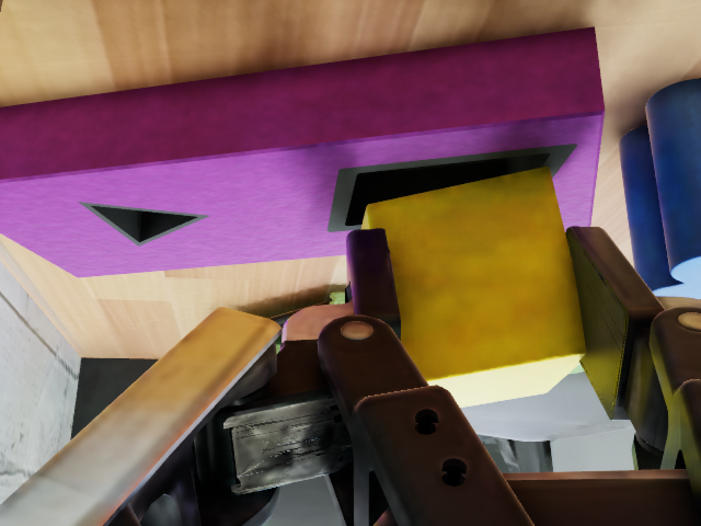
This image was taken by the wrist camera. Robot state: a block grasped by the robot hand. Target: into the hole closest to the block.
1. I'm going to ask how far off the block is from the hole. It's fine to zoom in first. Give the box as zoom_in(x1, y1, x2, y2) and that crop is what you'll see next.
zoom_in(281, 70, 701, 490)
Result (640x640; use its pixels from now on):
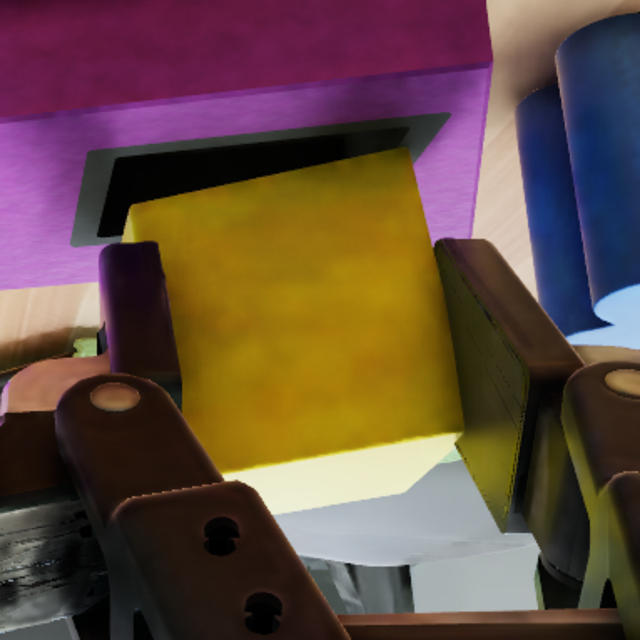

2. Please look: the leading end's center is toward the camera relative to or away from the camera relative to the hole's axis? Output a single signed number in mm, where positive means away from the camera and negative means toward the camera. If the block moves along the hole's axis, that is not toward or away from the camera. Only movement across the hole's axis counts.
4

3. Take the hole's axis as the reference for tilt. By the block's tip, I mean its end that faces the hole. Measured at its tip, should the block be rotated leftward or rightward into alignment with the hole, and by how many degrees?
Rightward, 7°

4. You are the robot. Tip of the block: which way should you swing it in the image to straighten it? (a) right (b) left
a

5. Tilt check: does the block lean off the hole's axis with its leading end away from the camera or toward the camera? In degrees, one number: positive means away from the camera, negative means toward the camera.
4

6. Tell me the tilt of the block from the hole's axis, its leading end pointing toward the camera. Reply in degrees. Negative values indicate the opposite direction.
-4

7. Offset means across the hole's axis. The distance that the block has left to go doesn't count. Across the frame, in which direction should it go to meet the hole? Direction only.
left

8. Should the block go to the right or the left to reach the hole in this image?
The left

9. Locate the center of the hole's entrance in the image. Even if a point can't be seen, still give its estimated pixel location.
(238, 187)

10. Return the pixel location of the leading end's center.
(246, 223)

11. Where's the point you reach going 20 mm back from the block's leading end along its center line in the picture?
(269, 348)

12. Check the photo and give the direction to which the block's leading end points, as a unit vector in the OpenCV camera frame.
[-0.12, -0.91, 0.40]

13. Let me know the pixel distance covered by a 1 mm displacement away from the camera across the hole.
2.8

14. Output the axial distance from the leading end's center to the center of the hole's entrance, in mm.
4

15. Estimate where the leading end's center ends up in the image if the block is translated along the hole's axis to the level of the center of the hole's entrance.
(245, 197)

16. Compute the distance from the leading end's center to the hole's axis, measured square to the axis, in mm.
4
